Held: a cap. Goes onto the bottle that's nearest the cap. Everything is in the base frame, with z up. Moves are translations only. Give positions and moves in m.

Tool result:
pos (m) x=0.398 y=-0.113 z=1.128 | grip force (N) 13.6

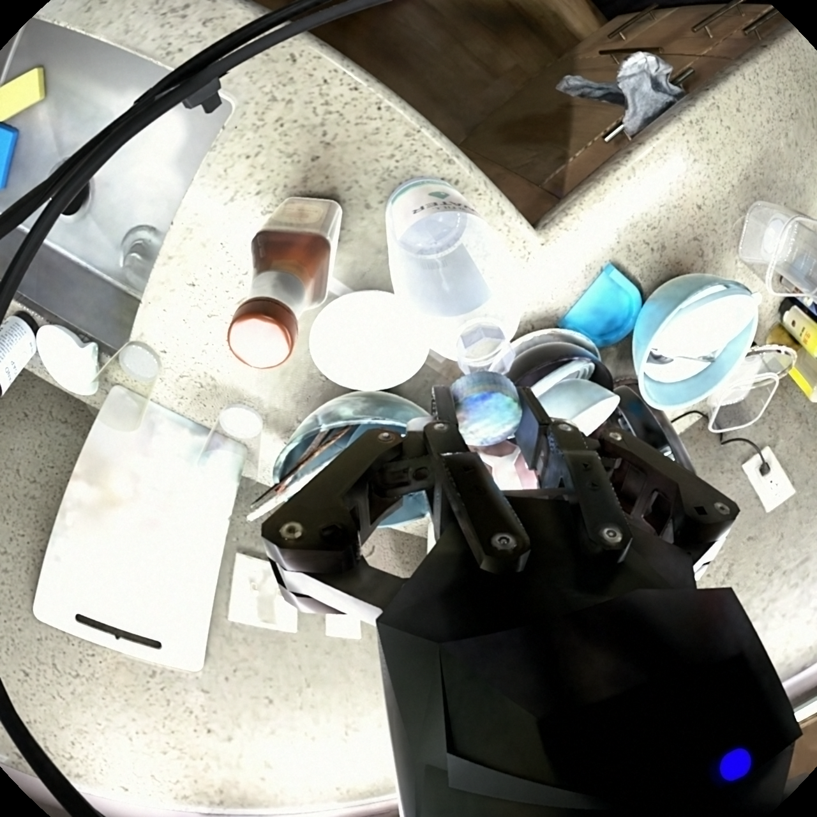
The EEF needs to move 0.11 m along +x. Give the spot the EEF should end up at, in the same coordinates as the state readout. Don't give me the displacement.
x=0.508 y=-0.113 z=1.128
